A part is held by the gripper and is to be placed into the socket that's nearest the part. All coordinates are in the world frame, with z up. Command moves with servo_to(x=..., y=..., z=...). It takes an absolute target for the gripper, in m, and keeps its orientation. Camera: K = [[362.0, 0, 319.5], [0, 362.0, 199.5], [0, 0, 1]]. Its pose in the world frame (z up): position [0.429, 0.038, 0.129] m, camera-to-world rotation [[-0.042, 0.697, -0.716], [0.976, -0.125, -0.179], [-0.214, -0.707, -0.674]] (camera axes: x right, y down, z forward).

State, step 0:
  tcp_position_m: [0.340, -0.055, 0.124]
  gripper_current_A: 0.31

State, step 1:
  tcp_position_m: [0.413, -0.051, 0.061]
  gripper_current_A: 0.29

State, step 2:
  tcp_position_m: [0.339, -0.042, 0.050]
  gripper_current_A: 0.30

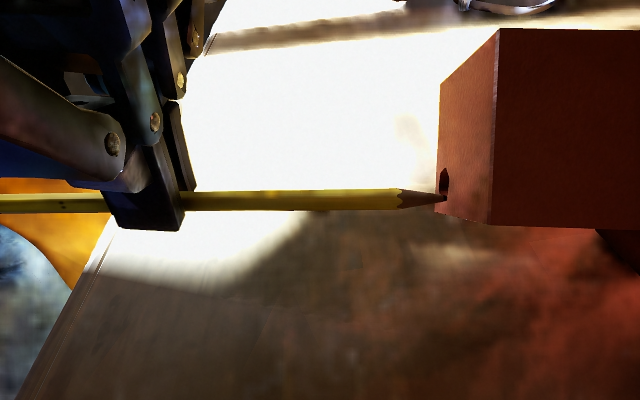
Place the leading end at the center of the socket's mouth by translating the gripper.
servo_to(x=0.329, y=-0.041, z=0.048)
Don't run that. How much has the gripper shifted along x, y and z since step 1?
[-0.074, 0.009, -0.011]
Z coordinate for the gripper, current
0.050
